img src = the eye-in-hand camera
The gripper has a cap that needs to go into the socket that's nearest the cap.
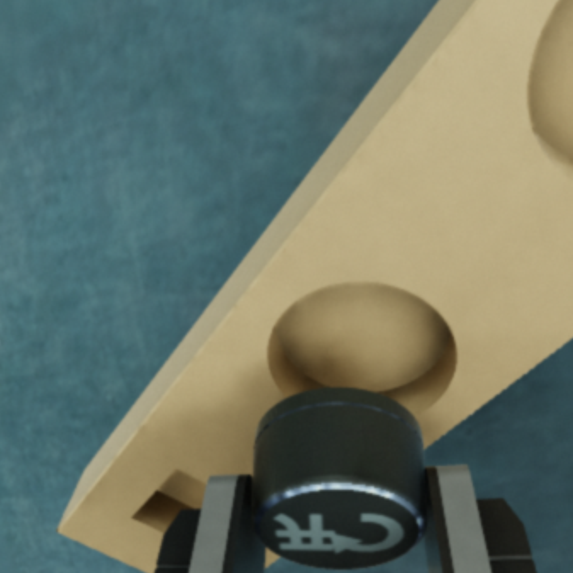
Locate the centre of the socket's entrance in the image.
(360, 361)
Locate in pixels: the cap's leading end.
(337, 440)
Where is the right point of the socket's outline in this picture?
(456, 367)
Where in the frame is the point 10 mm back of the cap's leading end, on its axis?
(338, 486)
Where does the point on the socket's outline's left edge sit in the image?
(267, 356)
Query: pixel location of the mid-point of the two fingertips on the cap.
(340, 532)
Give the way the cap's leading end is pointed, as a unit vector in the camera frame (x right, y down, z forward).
[0.05, -0.73, 0.68]
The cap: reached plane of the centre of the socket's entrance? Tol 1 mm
no
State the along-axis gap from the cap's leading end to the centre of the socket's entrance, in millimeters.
14 mm
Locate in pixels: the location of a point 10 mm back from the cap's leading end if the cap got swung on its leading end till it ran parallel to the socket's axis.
(334, 482)
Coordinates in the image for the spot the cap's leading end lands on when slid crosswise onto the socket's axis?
(357, 412)
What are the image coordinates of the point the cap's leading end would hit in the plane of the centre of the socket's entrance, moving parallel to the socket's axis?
(341, 389)
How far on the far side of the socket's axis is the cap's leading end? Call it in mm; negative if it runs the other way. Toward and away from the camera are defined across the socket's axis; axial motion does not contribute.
8
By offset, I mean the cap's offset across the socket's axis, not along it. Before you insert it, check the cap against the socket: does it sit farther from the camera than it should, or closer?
Farther
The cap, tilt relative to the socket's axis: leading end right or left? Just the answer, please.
left
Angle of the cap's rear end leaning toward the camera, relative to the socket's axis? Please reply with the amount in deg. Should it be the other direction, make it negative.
-6
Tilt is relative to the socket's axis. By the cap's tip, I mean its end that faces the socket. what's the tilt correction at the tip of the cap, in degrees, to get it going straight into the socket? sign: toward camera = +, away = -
-6°
